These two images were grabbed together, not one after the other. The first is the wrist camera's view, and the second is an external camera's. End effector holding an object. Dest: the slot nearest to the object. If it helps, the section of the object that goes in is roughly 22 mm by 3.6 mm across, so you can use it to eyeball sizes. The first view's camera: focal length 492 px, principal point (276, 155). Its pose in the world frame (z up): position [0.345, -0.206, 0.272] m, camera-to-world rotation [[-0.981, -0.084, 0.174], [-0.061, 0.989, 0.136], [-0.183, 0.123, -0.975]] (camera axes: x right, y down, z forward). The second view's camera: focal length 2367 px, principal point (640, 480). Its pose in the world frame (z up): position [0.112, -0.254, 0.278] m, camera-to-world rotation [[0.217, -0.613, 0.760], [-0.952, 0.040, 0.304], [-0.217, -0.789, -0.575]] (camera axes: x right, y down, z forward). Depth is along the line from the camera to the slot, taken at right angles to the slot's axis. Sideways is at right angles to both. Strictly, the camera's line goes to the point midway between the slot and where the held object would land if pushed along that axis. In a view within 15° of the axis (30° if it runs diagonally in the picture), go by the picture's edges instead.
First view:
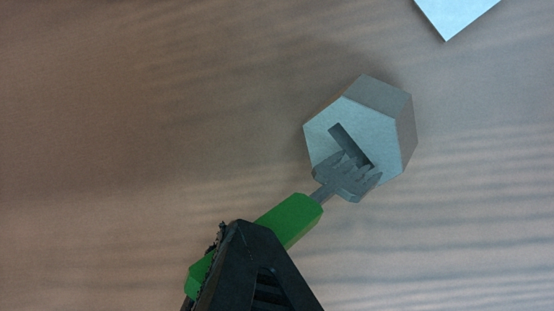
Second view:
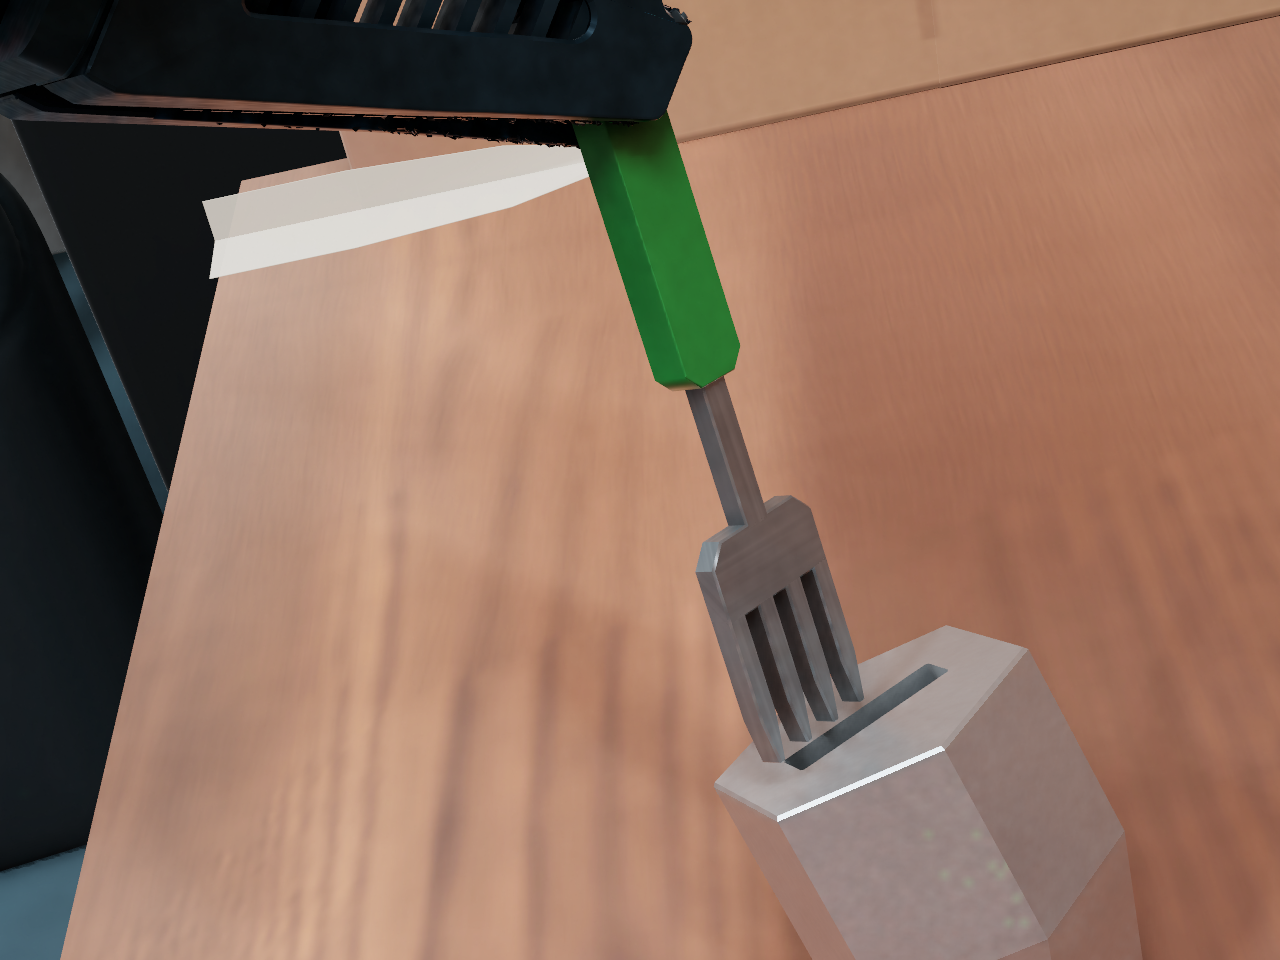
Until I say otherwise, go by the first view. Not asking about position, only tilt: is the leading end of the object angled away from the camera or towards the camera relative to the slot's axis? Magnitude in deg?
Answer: 7° away

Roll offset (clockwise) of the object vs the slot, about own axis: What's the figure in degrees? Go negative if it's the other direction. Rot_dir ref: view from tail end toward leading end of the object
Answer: -27

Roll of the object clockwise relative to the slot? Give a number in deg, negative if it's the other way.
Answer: -27

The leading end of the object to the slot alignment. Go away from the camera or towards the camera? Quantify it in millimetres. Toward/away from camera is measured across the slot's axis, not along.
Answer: 2 mm towards

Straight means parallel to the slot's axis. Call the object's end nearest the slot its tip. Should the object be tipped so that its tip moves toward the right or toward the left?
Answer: Its tip should move toward the left.

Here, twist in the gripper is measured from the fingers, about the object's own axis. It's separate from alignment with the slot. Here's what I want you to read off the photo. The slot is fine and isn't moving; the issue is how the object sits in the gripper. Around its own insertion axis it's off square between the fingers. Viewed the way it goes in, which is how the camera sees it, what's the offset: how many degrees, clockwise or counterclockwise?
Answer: 20 degrees counterclockwise

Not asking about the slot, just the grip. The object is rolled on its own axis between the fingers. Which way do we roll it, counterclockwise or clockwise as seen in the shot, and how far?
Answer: Clockwise, 20°

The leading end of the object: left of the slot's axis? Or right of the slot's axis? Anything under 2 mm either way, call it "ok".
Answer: right

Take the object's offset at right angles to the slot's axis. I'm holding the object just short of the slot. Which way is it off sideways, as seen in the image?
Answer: Right.
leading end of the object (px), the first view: (361, 163)
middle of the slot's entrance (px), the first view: (351, 148)
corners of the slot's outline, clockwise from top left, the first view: (326, 130), (338, 121), (375, 167), (363, 174)
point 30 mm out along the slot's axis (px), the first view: (326, 181)
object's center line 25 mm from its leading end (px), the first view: (339, 181)
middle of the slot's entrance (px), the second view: (865, 715)
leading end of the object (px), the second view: (814, 730)
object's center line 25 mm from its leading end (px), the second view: (762, 565)
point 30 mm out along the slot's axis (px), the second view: (766, 534)
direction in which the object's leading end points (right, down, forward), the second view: [0.30, 0.92, 0.24]
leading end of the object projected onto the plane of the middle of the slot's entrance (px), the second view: (824, 747)
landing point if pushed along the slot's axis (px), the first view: (363, 160)

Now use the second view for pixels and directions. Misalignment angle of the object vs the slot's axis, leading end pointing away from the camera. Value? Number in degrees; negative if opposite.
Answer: +1

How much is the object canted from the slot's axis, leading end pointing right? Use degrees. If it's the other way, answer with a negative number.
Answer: -11

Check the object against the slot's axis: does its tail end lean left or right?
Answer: right
